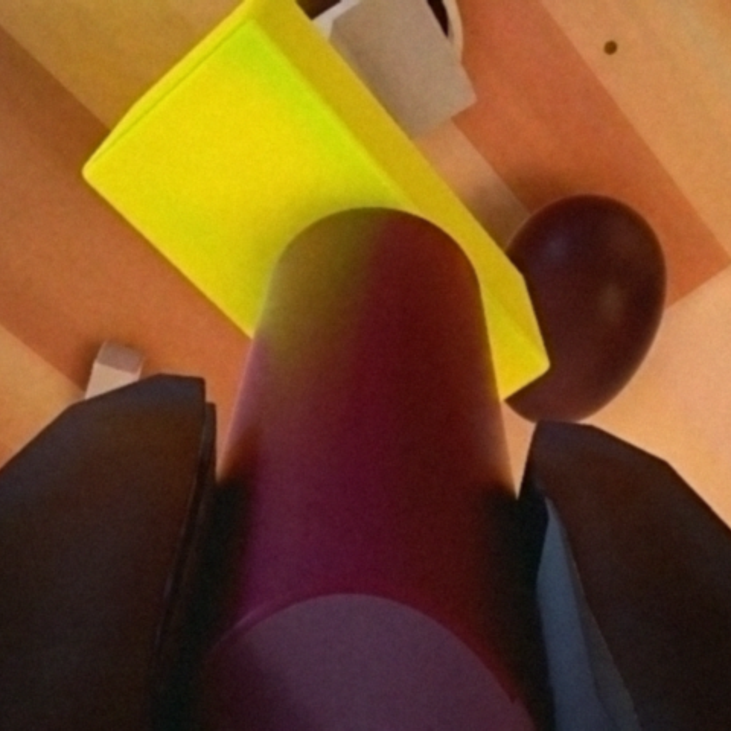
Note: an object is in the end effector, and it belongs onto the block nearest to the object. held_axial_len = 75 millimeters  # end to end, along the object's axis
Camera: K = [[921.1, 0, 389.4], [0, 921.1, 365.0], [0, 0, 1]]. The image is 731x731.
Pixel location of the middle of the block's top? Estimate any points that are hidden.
(330,278)
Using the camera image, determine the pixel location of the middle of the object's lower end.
(373,305)
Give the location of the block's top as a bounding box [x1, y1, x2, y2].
[73, 12, 556, 478]
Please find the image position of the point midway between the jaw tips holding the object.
(365,513)
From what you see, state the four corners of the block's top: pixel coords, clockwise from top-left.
(73,174), (248,12), (556,369), (391,478)
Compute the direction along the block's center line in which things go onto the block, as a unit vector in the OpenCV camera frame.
[-0.01, -0.52, 0.86]
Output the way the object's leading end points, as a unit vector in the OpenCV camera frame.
[0.01, -0.52, 0.85]
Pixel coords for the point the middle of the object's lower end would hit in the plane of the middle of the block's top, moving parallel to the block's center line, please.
(373,293)
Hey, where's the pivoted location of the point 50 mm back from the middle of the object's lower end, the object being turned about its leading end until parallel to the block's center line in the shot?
(372,597)
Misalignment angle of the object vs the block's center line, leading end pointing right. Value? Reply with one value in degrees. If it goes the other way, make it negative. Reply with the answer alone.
1
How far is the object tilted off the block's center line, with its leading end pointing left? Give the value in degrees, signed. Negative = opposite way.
-1
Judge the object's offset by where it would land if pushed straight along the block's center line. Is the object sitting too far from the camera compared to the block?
Yes
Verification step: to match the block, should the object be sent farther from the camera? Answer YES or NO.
NO
